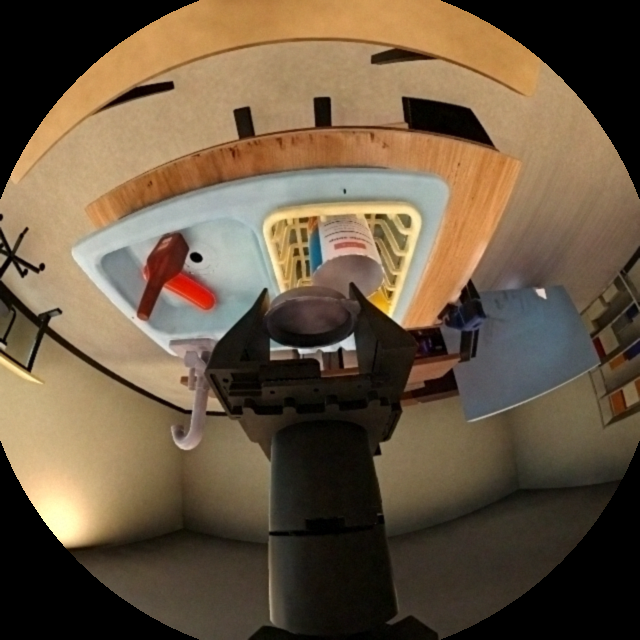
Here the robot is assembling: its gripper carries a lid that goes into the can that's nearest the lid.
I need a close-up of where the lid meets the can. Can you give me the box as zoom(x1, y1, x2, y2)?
zoom(160, 150, 400, 390)
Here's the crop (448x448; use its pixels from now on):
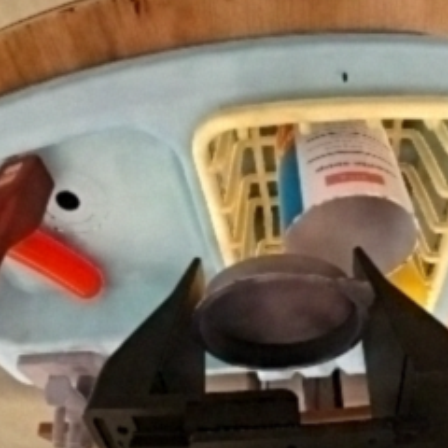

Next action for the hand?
Shift the lid 32.3 mm to the right and 8.6 mm away from the viewer. Then guide it straight in.

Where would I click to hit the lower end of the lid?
[279, 304]

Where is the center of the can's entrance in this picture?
[351, 245]

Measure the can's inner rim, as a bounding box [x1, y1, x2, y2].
[284, 194, 417, 285]

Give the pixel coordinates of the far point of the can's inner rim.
[352, 285]

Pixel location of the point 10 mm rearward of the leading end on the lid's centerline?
[280, 326]

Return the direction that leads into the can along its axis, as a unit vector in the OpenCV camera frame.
[-0.07, -0.84, 0.54]

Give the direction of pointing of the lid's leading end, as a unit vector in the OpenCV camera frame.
[-0.06, -0.83, 0.55]

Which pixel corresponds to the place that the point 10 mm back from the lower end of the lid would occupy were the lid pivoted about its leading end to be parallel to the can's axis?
[280, 326]
